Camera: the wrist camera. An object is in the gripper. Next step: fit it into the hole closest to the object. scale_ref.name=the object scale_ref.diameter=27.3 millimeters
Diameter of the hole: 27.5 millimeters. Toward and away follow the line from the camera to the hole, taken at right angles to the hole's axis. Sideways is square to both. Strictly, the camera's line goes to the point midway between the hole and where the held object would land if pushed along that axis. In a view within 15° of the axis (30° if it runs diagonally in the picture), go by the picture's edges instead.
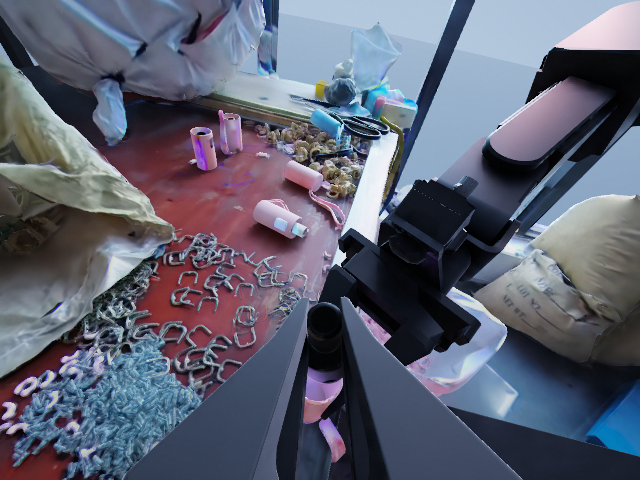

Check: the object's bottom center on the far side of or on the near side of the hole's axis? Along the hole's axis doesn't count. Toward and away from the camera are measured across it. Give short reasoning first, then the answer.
Bottom at [325, 355], hole at [318, 374]
Gap along the axis ≈ 24.4 mm
Pushed straight in, it lands at [319, 371]
Its miss has a component of 3.6 px to the far side
Scale that way ≈ 1.72 px/mm
Offset = 3.6 / 1.72 = 2.1 mm
So: Far side

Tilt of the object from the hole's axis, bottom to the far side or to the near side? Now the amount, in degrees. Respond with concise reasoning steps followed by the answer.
Bottom at [325, 355]
50 mm back along its center line: [324, 321]
If it were straight, that would be at [345, 309]
The difference has a component of 19.3 px to the near side
At about 2.24 px/mm, that's 19.3 / 2.24 = 8.6 mm
Its back end leans asin(8.6 / 50) = 10° that way, so its bottom points to the far side
So: Far side, 10°

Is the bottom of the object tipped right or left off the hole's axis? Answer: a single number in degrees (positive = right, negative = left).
6
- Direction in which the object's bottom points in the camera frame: [0.03, 0.62, 0.78]
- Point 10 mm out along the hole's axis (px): [320, 368]
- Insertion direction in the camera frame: [-0.14, 0.70, 0.70]
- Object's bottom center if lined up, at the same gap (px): [324, 359]
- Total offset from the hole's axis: 2.1 mm
